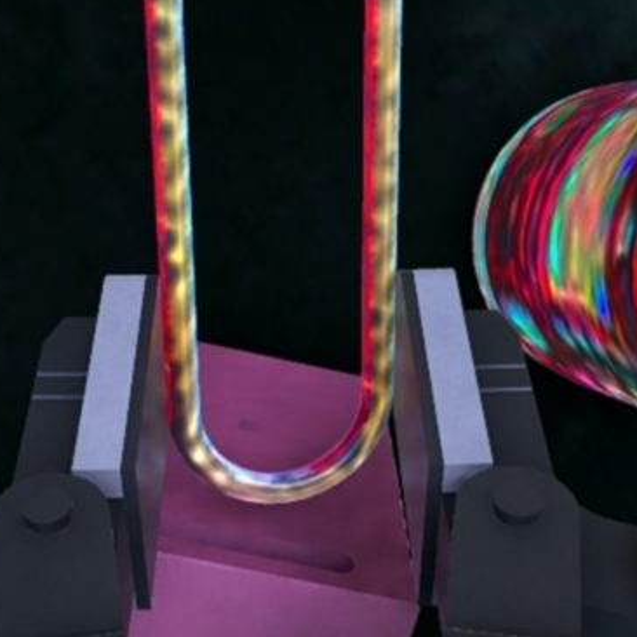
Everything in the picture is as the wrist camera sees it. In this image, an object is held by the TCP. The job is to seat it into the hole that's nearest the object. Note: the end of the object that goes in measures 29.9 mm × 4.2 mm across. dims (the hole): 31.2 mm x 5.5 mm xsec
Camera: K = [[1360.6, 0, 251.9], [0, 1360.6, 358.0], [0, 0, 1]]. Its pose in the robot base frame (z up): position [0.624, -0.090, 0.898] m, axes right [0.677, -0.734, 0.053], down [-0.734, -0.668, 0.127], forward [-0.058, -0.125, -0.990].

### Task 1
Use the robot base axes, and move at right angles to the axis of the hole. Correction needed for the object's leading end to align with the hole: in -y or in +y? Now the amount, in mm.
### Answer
4 mm +y
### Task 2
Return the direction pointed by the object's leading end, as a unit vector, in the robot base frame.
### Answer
[-0.65, -0.70, -0.29]
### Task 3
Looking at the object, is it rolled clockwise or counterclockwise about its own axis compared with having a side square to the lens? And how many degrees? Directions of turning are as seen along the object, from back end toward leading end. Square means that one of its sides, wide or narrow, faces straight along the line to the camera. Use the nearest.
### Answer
12° counterclockwise
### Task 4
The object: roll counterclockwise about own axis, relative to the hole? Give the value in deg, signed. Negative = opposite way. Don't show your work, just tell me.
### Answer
13
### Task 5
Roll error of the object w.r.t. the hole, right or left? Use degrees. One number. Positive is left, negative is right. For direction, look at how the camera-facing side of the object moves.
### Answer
-13
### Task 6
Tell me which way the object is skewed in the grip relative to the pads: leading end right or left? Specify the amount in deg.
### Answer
2° right
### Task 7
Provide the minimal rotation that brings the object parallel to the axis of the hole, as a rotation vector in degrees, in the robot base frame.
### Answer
[3, 3, -15]
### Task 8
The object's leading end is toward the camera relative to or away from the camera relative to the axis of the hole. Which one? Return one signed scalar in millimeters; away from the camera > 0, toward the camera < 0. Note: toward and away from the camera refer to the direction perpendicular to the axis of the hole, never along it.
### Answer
-3
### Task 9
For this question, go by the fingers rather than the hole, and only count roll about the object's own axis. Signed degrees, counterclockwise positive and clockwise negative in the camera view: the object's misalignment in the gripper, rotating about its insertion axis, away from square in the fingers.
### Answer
13°
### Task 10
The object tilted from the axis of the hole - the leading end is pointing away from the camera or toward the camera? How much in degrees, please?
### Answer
3° away
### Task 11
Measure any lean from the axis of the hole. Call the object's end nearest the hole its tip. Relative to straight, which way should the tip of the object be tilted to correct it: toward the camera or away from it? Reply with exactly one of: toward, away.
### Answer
toward
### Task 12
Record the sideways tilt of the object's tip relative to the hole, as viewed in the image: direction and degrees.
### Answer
Right, 16°
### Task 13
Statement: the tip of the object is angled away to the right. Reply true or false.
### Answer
true
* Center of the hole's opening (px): [245, 543]
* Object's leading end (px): [286, 500]
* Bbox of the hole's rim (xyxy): [132, 510, 355, 575]
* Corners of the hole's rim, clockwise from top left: [136, 510], [353, 554], [355, 575], [132, 530]
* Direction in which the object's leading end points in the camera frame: [0.05, 0.91, 0.41]
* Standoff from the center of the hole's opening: 10 mm
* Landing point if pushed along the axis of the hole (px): [270, 560]
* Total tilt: 16°
